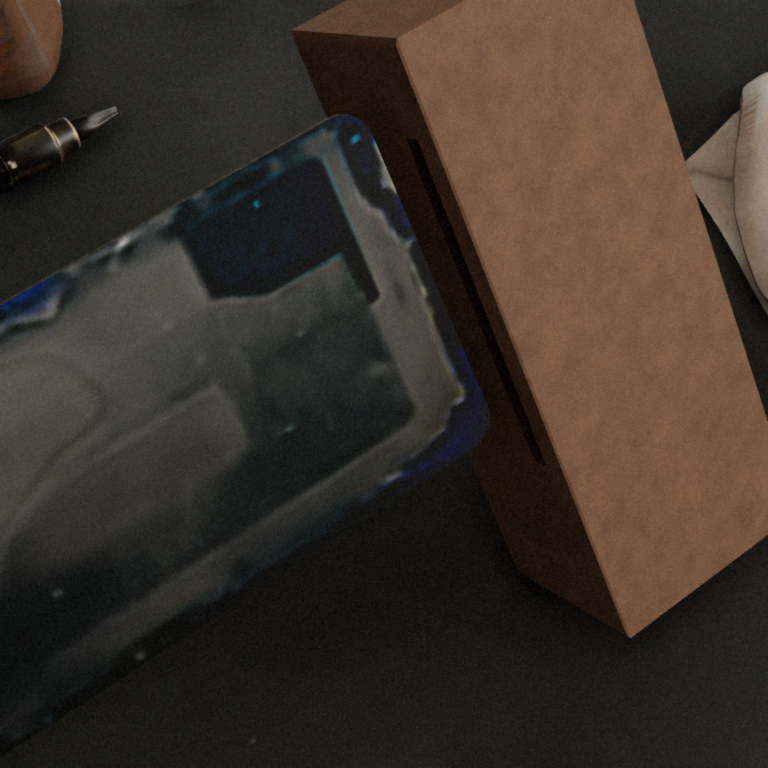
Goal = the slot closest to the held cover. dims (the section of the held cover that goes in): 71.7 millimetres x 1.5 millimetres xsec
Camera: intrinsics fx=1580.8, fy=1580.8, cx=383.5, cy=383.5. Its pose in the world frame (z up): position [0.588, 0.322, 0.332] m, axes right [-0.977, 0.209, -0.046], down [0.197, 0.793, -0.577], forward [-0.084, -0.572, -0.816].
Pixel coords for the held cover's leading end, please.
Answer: [431, 270]
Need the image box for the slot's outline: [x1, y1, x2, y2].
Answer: [406, 137, 546, 466]
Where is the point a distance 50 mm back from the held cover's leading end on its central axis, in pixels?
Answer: [209, 411]
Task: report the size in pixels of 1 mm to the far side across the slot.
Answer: 2.0
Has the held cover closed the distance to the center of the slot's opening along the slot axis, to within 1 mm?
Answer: no
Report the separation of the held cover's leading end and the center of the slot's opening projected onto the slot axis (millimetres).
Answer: 9 mm
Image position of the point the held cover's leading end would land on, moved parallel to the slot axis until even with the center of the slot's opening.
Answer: [467, 248]
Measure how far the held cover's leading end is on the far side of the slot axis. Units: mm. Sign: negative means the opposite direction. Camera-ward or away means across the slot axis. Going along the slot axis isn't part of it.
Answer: -11
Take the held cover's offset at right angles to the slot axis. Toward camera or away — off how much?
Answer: 11 mm toward the camera.
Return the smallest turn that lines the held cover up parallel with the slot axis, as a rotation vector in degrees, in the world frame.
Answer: [0, -1, 0]
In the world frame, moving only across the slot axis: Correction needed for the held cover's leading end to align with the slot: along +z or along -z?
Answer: -z
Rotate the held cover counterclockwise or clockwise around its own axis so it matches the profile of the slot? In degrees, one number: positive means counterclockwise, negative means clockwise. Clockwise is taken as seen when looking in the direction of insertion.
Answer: -1.4
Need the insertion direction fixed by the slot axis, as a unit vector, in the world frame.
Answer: [-0.91, -0.42, 0.00]
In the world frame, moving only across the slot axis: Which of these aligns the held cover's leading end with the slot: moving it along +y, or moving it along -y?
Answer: +y
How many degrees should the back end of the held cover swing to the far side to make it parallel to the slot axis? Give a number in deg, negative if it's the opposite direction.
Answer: -0.6
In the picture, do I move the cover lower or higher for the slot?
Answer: Move it lower in the picture.
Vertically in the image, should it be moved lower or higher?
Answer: Lower
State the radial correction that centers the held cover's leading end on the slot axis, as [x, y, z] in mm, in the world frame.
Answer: [-1.5, 3.3, -15.2]
